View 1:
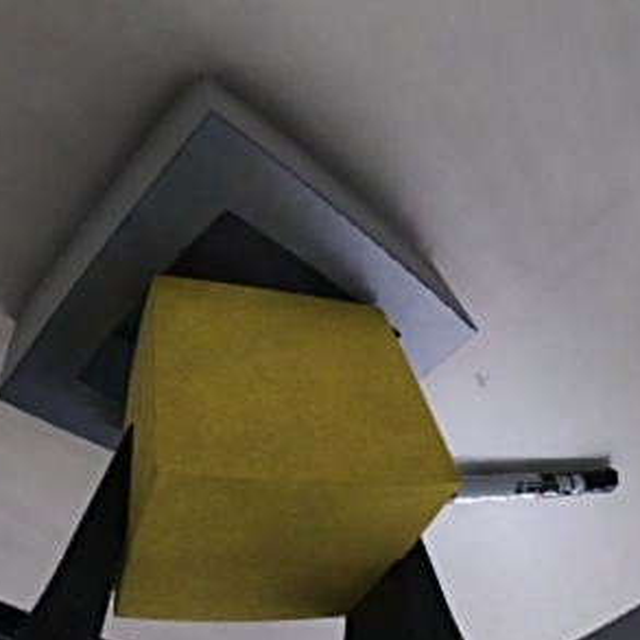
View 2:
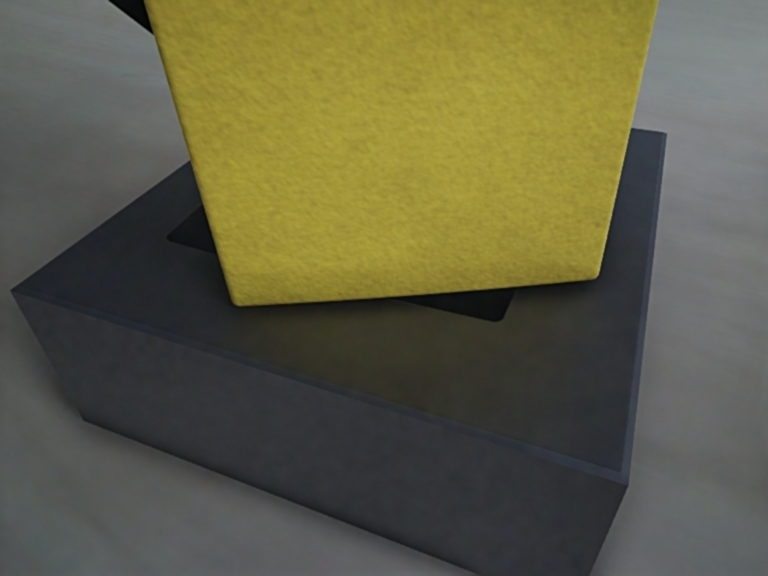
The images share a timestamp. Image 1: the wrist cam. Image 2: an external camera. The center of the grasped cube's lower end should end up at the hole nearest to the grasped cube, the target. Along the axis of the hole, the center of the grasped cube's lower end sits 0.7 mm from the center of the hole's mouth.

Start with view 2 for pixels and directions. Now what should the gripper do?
Roll the grasped cube 26 degrees clockwise, as seen from its back end. Shift the grasped cube 3 mm to the left and 6 mm away from the viewer. Then guide it straight in.

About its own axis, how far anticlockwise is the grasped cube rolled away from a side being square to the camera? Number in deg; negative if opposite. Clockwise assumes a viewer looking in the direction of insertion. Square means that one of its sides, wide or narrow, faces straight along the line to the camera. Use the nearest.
4

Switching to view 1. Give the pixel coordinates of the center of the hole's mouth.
(240, 358)

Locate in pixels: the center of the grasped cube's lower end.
(244, 378)

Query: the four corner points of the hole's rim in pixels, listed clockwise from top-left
(222, 202), (404, 335), (252, 463), (72, 379)

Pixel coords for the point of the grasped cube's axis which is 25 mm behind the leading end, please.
(254, 447)

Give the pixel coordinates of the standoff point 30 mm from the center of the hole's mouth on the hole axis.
(255, 444)

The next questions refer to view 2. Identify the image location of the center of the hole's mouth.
(386, 188)

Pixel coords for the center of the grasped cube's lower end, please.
(400, 200)

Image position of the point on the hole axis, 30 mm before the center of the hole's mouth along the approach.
(382, 41)

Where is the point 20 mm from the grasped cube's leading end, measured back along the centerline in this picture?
(398, 105)

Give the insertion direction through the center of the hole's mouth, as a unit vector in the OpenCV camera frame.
[0.03, 0.77, 0.64]

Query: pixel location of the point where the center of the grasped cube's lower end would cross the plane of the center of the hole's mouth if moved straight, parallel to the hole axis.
(400, 203)

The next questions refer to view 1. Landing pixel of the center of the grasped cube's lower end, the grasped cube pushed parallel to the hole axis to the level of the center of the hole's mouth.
(243, 376)
